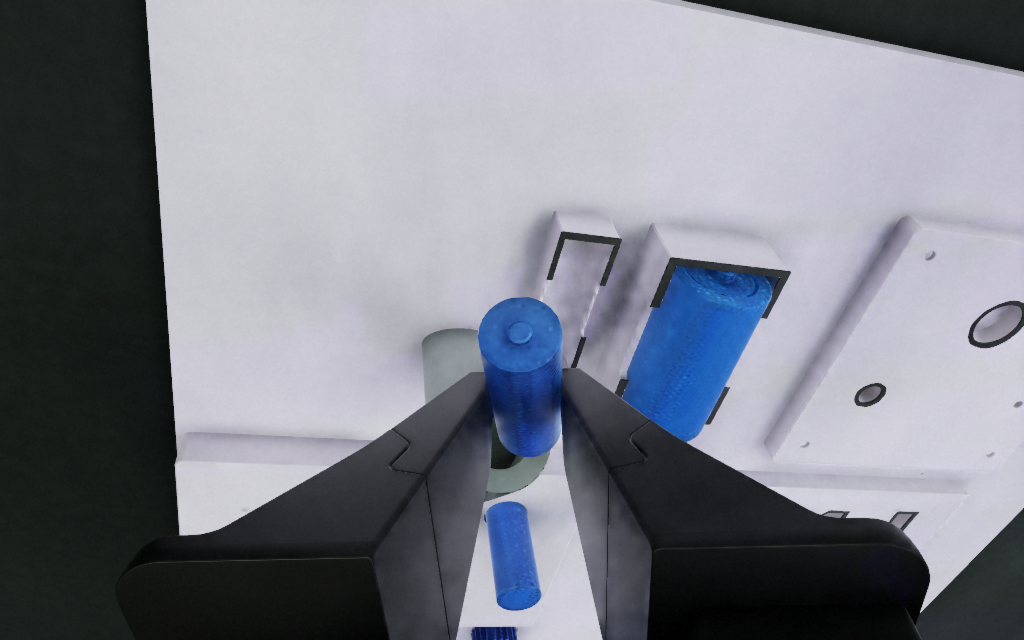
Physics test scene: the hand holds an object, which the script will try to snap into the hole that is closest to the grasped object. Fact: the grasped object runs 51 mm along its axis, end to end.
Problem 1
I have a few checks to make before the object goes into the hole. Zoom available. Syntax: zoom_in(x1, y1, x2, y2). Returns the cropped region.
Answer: zoom_in(400, 230, 700, 530)
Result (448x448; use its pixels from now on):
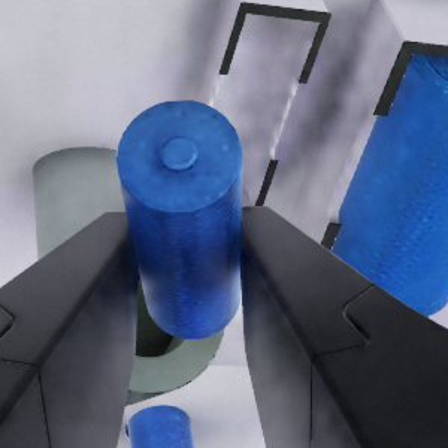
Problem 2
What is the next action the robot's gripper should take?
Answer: Swing the object's tail end 18° to the right and 9° toward the bottom of the picture, pivoting on its leading end. Move the object 2.4 mm to the left. Then push it straight in.
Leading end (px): (193, 295)
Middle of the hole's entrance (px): (148, 310)
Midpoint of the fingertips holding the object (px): (196, 230)
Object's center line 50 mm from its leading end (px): (175, 153)
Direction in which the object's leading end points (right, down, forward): [0.06, 0.45, 0.89]
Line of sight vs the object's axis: 19°
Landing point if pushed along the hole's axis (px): (162, 313)
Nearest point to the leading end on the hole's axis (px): (177, 291)
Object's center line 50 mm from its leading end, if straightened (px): (313, 221)
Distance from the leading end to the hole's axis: 2.5 mm
